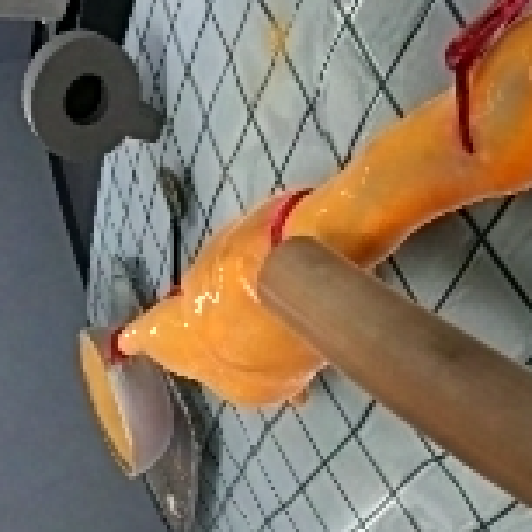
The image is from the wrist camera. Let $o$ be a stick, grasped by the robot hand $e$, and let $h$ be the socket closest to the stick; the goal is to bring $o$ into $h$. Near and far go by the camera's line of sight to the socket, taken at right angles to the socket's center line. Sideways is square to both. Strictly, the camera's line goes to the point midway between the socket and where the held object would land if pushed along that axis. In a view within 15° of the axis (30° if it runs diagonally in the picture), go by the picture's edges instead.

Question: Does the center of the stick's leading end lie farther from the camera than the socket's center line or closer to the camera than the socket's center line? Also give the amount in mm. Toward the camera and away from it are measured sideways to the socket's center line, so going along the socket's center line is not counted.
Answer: Can't tell exactly from this view: probably between 5.0 mm closer and 5.0 mm farther. I'd look again from closer, or from another side.
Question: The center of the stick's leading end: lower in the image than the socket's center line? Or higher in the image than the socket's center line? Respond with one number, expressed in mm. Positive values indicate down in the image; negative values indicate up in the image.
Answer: +0.3
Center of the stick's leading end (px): (292, 276)
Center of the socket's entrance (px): (86, 100)
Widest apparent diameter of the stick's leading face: 89 px
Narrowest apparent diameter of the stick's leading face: 67 px
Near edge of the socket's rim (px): (70, 84)
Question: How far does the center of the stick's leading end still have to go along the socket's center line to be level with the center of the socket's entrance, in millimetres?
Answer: Hard to tell from this far: probably 235 to 281 mm. A closer look would settle it.
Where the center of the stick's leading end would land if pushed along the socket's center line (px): (88, 102)
